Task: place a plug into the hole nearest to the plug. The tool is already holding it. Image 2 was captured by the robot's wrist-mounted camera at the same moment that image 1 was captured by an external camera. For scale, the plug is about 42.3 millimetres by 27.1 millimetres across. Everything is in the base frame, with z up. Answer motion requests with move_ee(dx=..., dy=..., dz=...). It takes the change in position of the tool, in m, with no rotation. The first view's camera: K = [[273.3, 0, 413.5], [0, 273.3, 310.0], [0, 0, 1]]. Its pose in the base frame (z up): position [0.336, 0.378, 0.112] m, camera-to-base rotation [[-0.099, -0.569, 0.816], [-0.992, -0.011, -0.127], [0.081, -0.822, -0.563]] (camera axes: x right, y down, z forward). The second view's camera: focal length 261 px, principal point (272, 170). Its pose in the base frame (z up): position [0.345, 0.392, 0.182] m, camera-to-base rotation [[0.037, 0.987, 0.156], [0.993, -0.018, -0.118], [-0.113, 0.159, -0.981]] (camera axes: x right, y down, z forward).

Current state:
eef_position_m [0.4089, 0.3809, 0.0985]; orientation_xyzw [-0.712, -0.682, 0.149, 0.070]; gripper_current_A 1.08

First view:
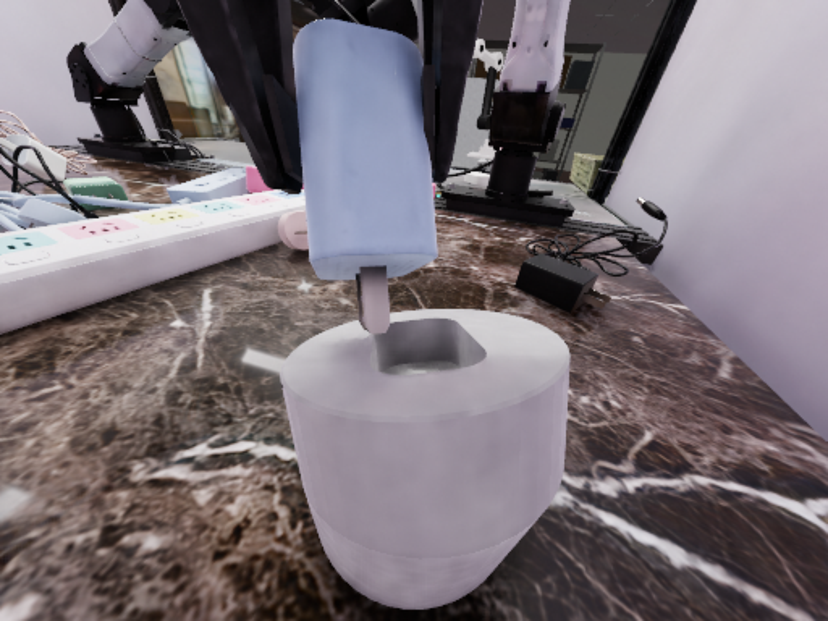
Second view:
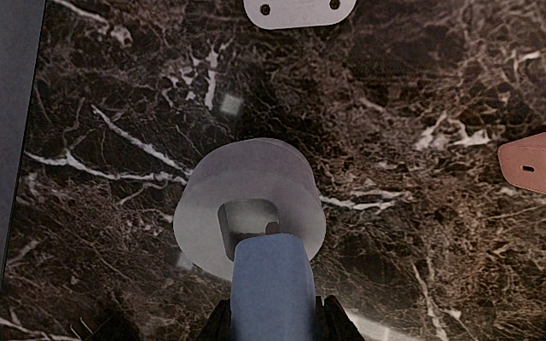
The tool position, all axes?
[0.4089, 0.3809, 0.0985]
